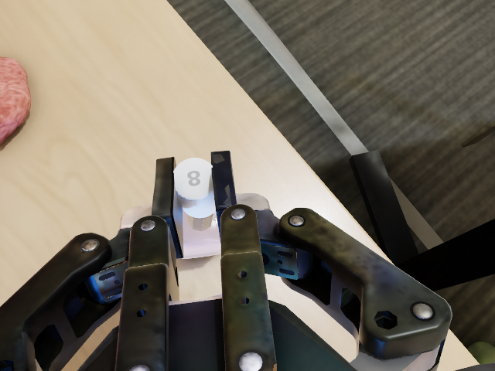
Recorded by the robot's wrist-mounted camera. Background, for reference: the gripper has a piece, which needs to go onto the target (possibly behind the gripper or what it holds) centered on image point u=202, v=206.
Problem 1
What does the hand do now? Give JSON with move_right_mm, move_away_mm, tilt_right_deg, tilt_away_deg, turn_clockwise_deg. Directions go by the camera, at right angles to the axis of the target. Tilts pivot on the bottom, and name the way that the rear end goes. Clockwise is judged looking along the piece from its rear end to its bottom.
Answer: {"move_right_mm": 1.2, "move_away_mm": 4.4, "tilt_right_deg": 6, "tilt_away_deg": 1, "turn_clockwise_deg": 0}
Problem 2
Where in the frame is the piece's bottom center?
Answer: (200, 198)
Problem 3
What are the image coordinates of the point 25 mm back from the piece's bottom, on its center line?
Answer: (194, 180)
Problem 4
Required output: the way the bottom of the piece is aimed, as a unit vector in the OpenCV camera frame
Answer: [0.00, 0.29, 0.96]
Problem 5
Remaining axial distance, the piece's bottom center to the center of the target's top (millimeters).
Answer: 30 mm
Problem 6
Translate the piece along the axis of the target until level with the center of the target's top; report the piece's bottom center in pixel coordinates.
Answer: (198, 215)
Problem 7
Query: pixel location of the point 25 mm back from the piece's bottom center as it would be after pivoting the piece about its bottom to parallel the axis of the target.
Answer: (202, 179)
